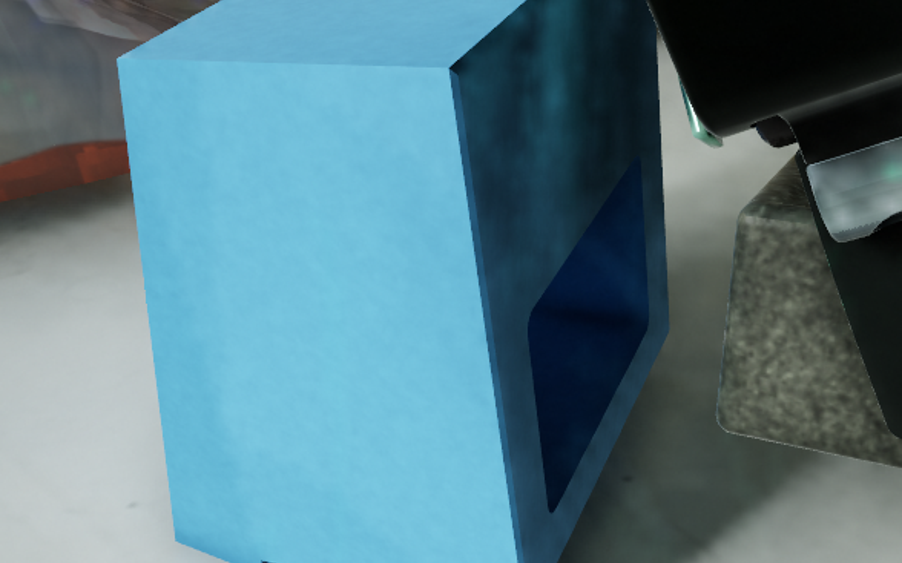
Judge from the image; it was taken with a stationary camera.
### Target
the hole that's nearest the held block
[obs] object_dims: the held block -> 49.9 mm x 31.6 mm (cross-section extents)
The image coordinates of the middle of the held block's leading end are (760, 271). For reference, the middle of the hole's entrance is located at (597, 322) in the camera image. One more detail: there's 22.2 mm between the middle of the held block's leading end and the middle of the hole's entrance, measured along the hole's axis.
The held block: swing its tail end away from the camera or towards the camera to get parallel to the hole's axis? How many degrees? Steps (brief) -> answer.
Leading end at (760, 271)
10 mm back along its center line: (830, 282)
If it were straight, that would be at (830, 278)
The difference has a component of 0.1 px away from the camera
At about 0.81 px/mm, that's 0.1 / 0.81 = 0.1 mm
Its tail end leans asin(0.1 / 10) = 1° that way, so its leading end points towards the camera
Final answer: 1° towards

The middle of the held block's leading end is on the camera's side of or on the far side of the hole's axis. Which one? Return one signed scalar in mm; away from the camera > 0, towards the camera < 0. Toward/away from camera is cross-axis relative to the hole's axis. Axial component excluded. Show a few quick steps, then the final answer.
Leading end at (760, 271), hole at (597, 322)
Gap along the axis ≈ 22.2 mm
Pushed straight in, it lands at (615, 258)
Its miss has a component of 10.8 px away from the camera
Scale that way ≈ 1.89 px/mm
Offset = 10.8 / 1.89 = 5.7 mm
Final answer: 5.7

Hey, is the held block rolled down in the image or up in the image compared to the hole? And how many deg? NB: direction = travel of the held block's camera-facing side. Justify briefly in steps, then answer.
Across its leading end, its midline runs from (749, 369) to (772, 168)
Matched to the hole, that would run from (754, 358) to (767, 177)
So it's rolled about 14° up in the image
Final answer: 14° up

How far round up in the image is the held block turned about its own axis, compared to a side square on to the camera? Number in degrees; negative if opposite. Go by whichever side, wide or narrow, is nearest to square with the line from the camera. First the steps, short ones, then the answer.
Across its leading end, its midline runs from (749, 369) to (772, 168)
Square to the camera, that would run from (743, 375) to (777, 167)
So it's rolled about 17° down in the image
Final answer: -17

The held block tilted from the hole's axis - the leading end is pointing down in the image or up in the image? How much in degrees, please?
3° up

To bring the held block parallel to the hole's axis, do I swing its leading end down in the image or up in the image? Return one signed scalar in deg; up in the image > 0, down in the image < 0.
-3

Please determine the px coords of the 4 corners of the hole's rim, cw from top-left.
(640, 149), (649, 325), (549, 521), (525, 319)

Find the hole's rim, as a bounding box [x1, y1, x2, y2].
[525, 149, 649, 521]
